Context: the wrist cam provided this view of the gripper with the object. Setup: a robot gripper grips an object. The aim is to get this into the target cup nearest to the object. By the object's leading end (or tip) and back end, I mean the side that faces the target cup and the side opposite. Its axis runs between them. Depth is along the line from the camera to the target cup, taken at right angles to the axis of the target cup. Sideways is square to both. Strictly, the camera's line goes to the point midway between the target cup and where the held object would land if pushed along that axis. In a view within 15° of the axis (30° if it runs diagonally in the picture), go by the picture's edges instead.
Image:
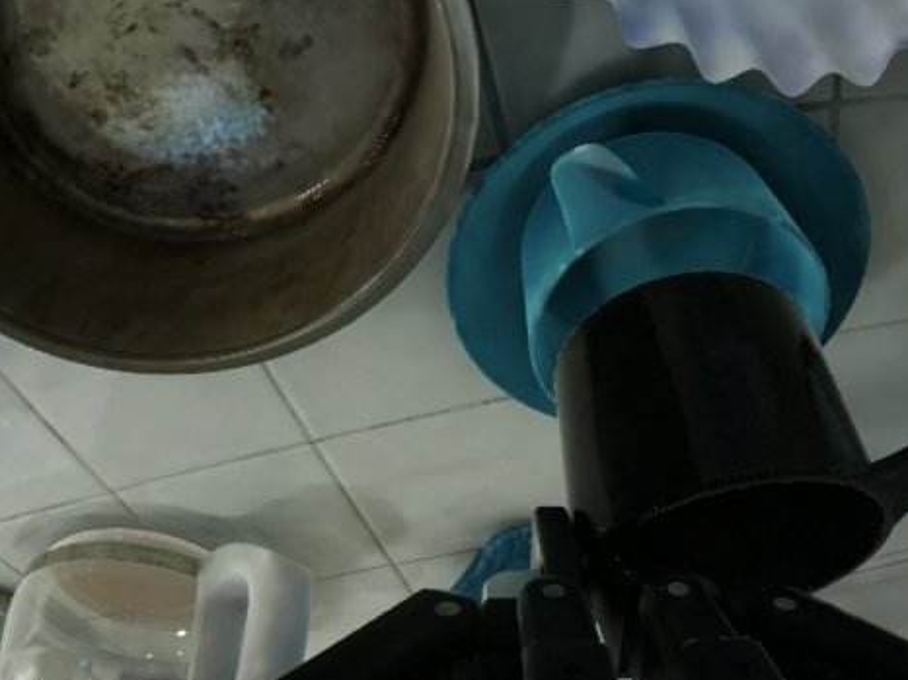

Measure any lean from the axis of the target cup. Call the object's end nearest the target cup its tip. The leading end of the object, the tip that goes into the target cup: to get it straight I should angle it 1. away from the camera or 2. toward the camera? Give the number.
1

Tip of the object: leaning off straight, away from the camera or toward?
Toward

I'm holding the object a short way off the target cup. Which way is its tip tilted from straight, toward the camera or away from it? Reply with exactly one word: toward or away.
toward

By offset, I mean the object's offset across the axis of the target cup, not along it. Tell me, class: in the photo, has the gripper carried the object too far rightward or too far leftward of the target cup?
It has carried it too far leftward.

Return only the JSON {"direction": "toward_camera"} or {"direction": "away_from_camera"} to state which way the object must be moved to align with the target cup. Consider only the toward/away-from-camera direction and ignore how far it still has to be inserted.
{"direction": "away_from_camera"}

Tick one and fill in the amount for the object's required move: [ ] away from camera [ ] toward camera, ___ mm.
Away from camera, 14.2 mm

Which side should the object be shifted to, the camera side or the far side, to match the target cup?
The far side, 14.2 mm.

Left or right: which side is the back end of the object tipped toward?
Left
